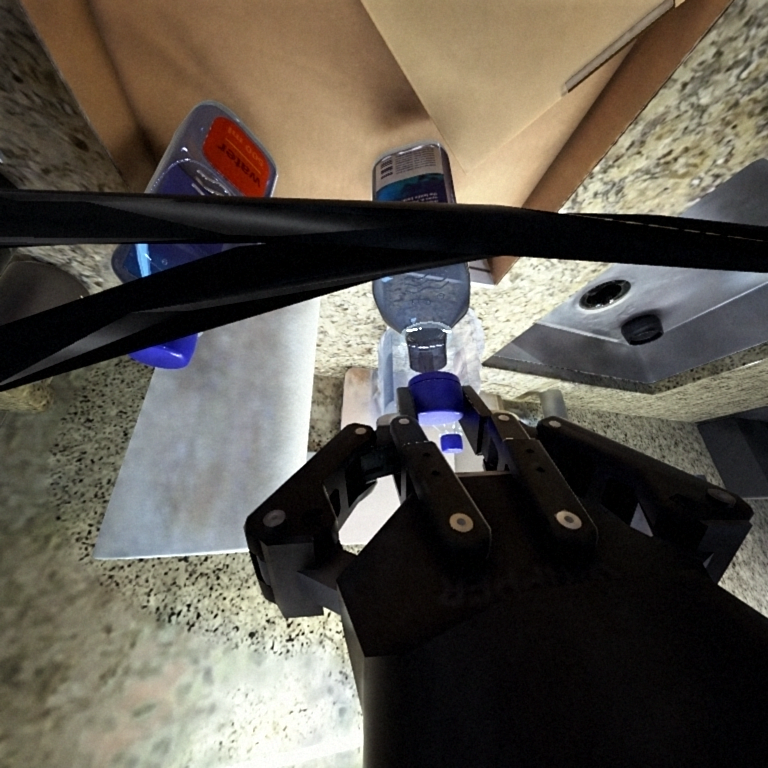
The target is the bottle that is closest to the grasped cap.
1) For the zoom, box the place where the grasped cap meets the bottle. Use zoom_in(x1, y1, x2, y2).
zoom_in(370, 340, 510, 480)
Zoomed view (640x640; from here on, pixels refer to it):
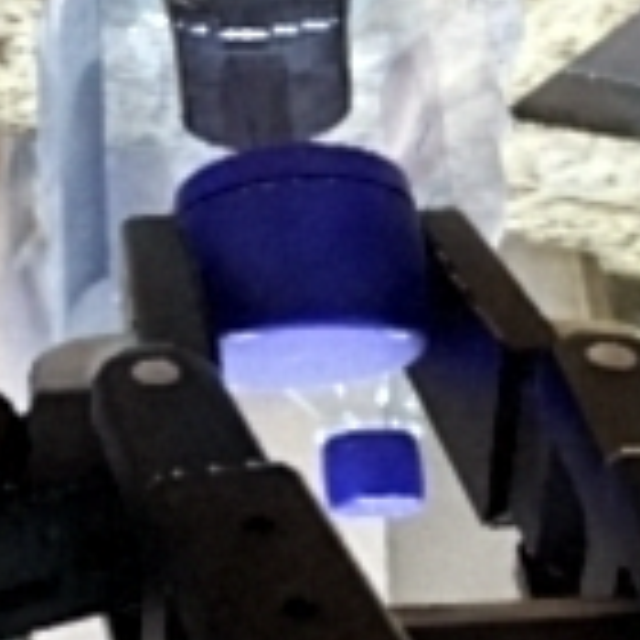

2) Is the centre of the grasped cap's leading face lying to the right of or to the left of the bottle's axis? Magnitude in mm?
1.9 mm right

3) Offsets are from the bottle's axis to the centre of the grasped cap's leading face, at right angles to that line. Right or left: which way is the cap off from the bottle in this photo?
It's off to the right.

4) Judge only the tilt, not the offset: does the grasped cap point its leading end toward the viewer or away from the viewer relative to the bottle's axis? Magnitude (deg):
1.0° toward

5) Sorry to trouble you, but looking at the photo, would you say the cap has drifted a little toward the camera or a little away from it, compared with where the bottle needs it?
toward
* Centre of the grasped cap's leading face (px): (288, 190)
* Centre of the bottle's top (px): (266, 112)
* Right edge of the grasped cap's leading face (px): (409, 179)
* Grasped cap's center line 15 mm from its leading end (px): (299, 306)
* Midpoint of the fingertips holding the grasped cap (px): (286, 281)
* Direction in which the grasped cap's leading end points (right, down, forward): [-0.02, -0.92, 0.40]
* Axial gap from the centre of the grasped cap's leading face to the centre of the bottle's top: 13.7 mm
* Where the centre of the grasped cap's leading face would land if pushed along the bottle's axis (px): (279, 93)
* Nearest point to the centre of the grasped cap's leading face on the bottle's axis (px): (274, 207)
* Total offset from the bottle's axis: 5.2 mm
